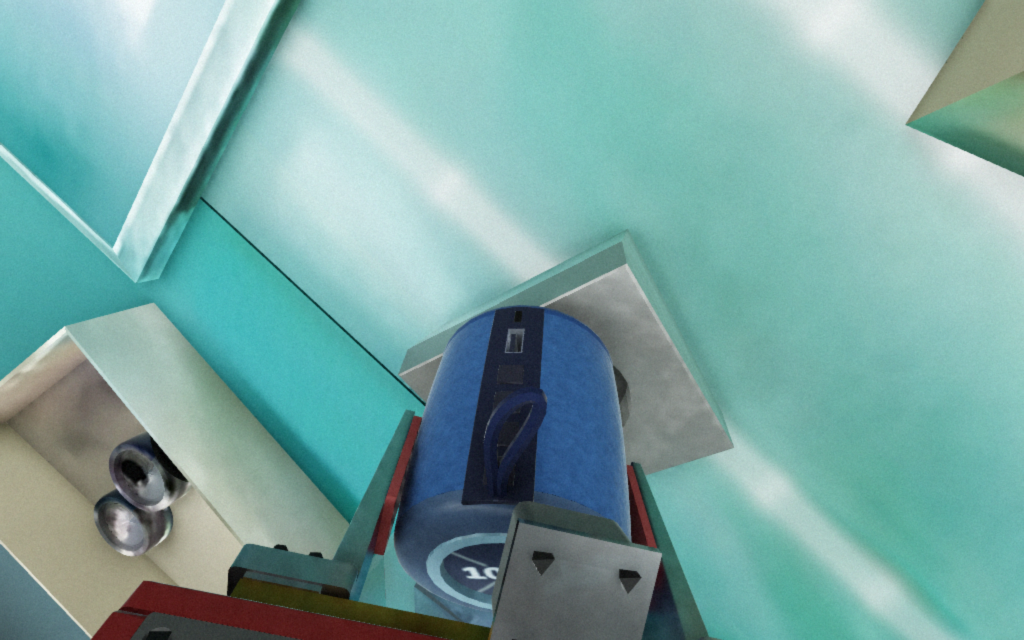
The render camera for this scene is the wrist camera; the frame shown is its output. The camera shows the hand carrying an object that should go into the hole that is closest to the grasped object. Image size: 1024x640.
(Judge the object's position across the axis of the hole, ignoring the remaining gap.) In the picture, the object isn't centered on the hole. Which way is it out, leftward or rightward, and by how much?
Leftward, 11.9 mm

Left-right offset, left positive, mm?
11.9 mm

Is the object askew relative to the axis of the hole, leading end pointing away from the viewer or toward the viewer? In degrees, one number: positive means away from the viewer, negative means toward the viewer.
-3

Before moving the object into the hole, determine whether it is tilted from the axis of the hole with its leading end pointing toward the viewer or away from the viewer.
Toward

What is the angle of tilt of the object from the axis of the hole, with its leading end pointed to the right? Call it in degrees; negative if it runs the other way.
0

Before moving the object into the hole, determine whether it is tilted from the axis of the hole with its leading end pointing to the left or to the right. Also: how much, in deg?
0°

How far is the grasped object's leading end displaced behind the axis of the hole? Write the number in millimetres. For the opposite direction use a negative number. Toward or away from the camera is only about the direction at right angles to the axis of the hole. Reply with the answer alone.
-28.4

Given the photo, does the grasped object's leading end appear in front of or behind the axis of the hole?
In front

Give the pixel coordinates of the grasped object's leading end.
(527, 370)

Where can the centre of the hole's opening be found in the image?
(551, 404)

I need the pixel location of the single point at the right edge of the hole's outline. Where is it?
(631, 409)

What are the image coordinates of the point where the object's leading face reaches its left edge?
(443, 365)

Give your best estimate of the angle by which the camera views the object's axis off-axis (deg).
45°

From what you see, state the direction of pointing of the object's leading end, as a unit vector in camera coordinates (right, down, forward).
[0.08, -0.63, 0.77]

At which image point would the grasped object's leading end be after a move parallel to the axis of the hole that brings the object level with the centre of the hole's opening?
(527, 358)
